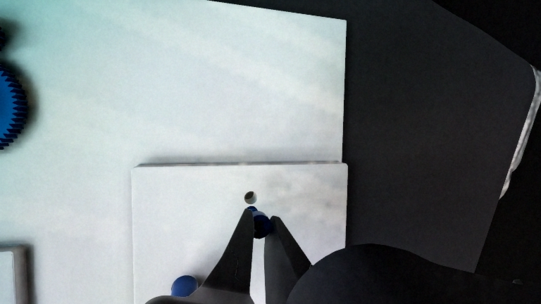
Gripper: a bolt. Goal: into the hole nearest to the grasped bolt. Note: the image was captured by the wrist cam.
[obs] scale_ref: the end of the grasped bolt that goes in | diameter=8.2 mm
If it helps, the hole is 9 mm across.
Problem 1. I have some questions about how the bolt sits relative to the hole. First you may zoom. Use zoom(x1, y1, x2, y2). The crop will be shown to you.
zoom(190, 140, 290, 240)
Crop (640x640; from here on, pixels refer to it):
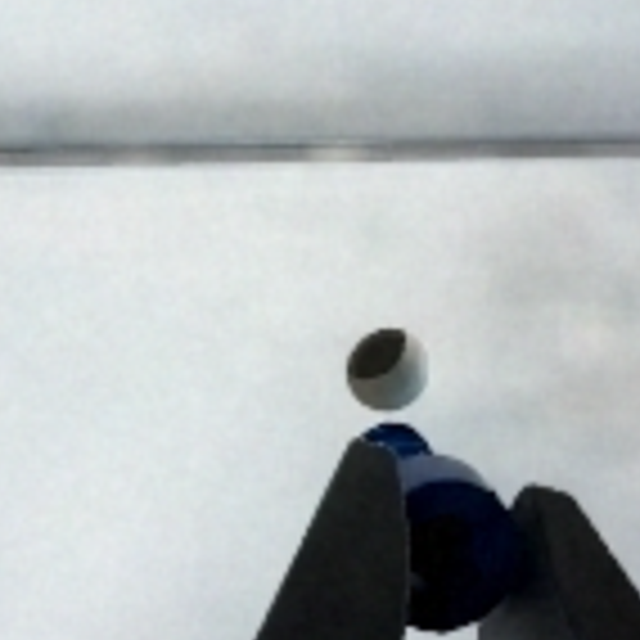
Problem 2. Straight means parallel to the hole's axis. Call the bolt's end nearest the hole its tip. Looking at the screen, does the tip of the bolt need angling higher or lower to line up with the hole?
Higher
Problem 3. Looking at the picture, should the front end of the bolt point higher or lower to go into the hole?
higher
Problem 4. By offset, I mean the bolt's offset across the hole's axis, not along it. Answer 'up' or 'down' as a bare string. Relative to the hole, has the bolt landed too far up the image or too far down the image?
down
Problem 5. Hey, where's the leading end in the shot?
[388, 461]
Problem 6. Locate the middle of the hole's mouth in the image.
[389, 370]
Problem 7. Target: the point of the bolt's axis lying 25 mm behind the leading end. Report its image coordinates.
[435, 541]
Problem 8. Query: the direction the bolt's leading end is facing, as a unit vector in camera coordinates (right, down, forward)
[-0.23, -0.04, 0.97]
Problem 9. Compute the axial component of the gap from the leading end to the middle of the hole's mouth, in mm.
17 mm
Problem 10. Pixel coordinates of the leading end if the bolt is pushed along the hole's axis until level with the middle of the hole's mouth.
[359, 415]
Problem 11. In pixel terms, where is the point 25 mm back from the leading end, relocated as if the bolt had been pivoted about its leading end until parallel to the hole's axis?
[442, 549]
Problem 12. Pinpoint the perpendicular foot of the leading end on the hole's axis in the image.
[420, 412]
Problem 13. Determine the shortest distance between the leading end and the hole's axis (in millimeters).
6 mm
